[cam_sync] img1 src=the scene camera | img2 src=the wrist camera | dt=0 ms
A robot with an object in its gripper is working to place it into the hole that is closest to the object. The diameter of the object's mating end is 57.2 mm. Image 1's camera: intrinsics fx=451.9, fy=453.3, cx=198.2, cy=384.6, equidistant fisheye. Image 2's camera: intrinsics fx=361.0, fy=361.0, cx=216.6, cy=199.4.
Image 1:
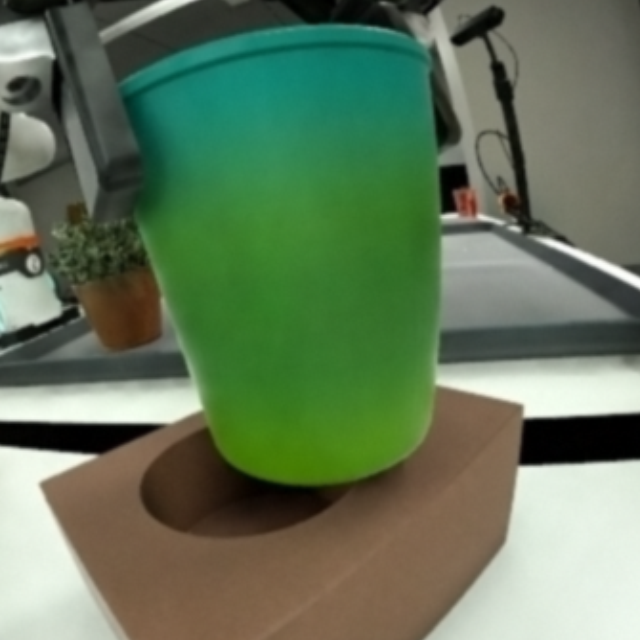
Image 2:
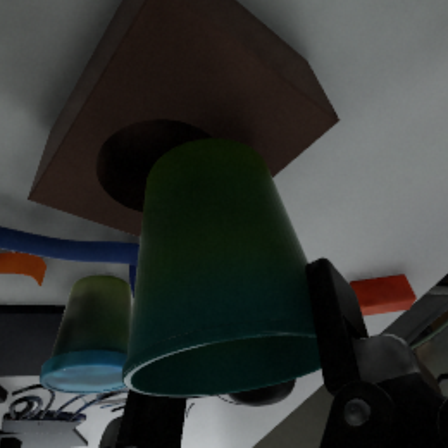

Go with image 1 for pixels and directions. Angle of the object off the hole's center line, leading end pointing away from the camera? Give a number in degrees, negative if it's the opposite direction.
4
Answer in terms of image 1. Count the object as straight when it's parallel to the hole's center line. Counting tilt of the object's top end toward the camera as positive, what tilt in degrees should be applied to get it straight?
-4°
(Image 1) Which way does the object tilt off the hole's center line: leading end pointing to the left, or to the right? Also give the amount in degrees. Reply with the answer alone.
0°
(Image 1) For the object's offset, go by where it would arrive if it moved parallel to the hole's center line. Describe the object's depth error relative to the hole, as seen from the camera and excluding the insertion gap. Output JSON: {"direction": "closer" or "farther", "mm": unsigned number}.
{"direction": "closer", "mm": 2.7}
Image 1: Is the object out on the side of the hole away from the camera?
No
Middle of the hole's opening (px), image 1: (250, 462)
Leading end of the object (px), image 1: (322, 422)
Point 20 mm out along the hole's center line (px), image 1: (235, 390)
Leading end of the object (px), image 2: (208, 181)
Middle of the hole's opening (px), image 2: (163, 173)
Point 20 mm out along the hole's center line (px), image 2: (163, 207)
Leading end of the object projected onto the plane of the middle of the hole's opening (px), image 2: (206, 166)
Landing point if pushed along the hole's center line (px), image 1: (326, 455)
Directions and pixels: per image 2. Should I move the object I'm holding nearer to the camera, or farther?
I should move it farther.
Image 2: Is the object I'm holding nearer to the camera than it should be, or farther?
It's nearer than it should be.
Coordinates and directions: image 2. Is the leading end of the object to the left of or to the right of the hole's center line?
Right
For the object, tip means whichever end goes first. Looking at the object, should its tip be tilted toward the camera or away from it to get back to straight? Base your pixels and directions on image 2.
away
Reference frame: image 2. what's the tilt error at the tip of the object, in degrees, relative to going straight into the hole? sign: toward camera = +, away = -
+4°
